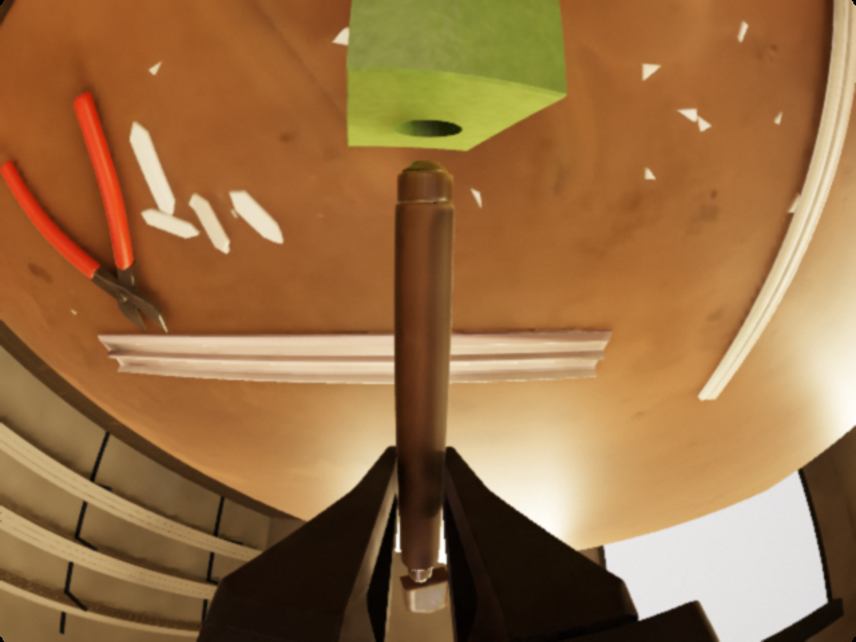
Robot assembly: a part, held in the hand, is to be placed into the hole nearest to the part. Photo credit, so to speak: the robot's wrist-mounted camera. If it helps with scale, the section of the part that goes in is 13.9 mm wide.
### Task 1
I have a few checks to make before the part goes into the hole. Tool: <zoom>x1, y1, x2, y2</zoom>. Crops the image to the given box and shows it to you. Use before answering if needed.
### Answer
<zoom>280, 50, 590, 360</zoom>
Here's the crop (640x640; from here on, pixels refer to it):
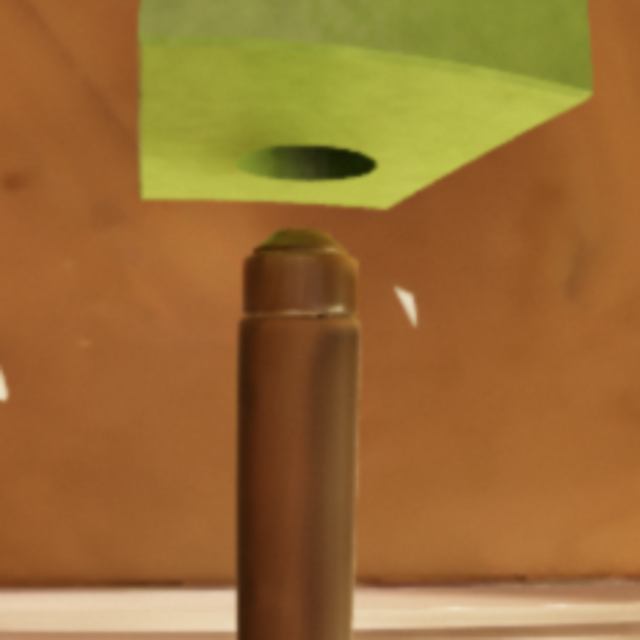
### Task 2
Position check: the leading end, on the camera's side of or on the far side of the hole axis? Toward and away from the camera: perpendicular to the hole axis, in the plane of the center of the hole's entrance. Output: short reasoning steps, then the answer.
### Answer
Leading end at (301,232), hole at (305,164)
Gap along the axis ≈ 7.0 mm
Pushed straight in, it lands at (302,174)
Its miss has a component of 10.0 px away from the camera
Scale that way ≈ 2.18 px/mm
Offset = 10.0 / 2.18 = 4.6 mm
=> far side
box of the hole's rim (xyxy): [234, 145, 377, 181]
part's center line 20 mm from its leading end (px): (297,403)
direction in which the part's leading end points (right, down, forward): [0.02, -0.96, -0.28]
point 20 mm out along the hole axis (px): (303,342)
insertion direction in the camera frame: [0.02, -0.97, -0.26]
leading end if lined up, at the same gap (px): (304,225)
